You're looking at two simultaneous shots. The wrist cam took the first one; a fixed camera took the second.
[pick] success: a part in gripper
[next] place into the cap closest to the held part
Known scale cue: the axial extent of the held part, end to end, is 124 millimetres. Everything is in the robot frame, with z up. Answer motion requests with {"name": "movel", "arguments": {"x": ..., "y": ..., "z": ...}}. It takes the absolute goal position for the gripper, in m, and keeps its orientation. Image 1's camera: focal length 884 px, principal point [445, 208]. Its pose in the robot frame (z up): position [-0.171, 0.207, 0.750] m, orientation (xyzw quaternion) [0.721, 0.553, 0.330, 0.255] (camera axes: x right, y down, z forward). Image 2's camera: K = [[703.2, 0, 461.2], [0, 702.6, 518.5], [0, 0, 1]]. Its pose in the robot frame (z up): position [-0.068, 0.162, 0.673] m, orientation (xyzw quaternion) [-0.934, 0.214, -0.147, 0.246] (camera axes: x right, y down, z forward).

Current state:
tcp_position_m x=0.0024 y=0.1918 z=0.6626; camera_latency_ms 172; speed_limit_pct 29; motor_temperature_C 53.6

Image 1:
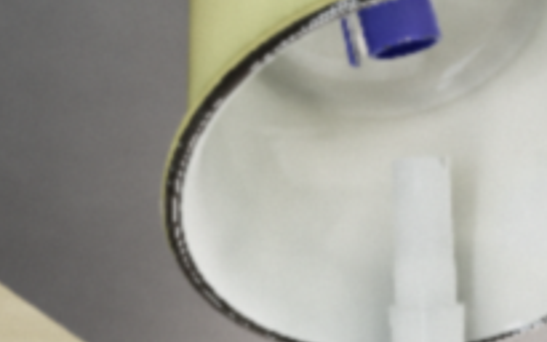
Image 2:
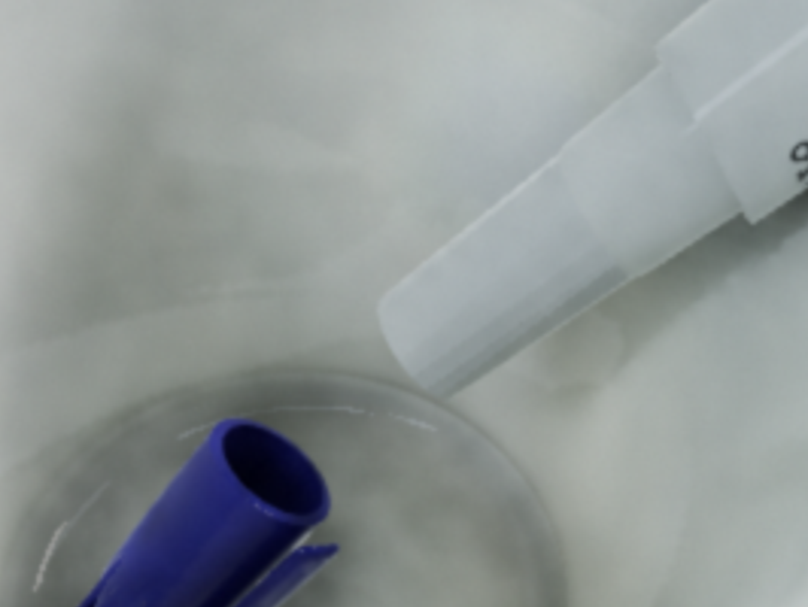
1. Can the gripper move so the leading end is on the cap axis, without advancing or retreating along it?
{"name": "movel", "arguments": {"x": 0.0023, "y": 0.1950, "z": 0.6627}}
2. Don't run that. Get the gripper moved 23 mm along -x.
{"name": "movel", "arguments": {"x": -0.0206, "y": 0.1918, "z": 0.6626}}
